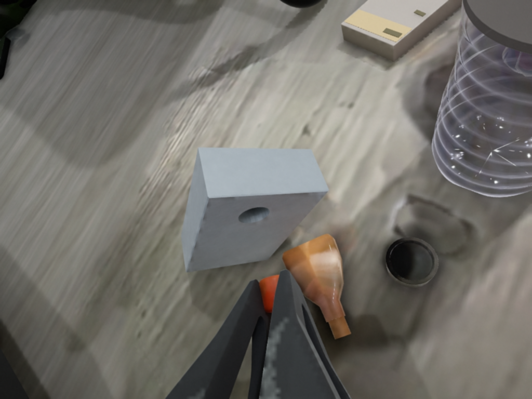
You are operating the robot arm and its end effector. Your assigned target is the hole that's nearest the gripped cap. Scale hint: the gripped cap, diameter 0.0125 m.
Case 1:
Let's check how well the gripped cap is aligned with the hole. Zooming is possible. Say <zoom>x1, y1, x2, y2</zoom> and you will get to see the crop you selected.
<zoom>170, 190, 320, 340</zoom>
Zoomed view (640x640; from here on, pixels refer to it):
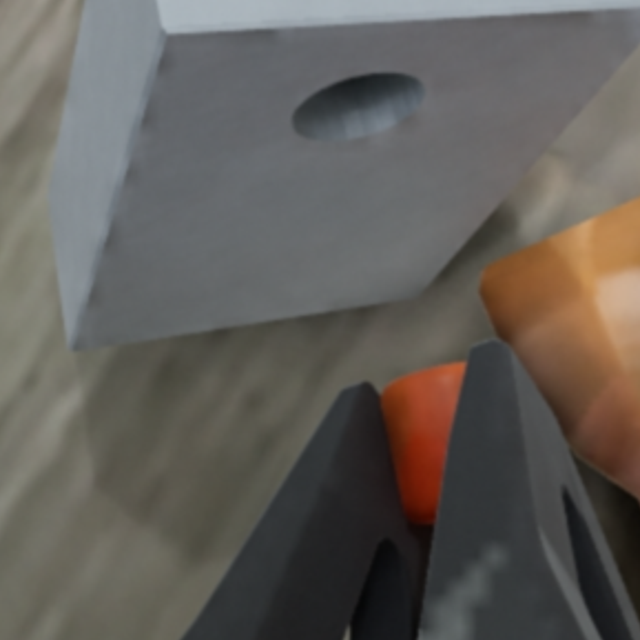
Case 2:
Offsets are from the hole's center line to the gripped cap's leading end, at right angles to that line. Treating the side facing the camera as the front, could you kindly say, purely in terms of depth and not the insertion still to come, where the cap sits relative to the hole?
Behind it
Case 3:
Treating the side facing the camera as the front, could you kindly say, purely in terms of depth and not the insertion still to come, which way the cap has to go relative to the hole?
Toward the front
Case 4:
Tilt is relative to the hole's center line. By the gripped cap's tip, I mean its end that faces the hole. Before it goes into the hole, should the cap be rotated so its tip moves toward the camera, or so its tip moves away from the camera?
It should be rotated so its tip moves away from the camera.
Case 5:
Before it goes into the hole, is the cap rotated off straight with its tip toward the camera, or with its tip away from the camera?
It's rotated with its tip toward the camera.
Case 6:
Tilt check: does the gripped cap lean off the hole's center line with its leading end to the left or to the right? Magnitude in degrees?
right, 4°
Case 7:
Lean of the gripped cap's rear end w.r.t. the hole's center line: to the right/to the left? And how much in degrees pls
left, 4°
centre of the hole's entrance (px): (358, 108)
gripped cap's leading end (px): (438, 375)
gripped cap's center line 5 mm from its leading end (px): (448, 425)
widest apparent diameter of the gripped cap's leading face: 124 px
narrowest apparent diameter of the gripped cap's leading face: 22 px
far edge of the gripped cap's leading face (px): (441, 386)
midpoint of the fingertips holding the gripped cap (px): (446, 399)
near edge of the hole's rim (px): (350, 78)
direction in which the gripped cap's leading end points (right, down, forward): [-0.20, -0.88, 0.43]
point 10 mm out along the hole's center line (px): (382, 192)
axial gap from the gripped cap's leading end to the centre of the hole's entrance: 27.7 mm
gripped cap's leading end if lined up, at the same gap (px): (428, 359)
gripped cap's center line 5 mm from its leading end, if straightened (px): (451, 424)
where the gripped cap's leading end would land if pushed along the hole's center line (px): (371, 136)
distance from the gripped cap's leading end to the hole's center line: 7.9 mm
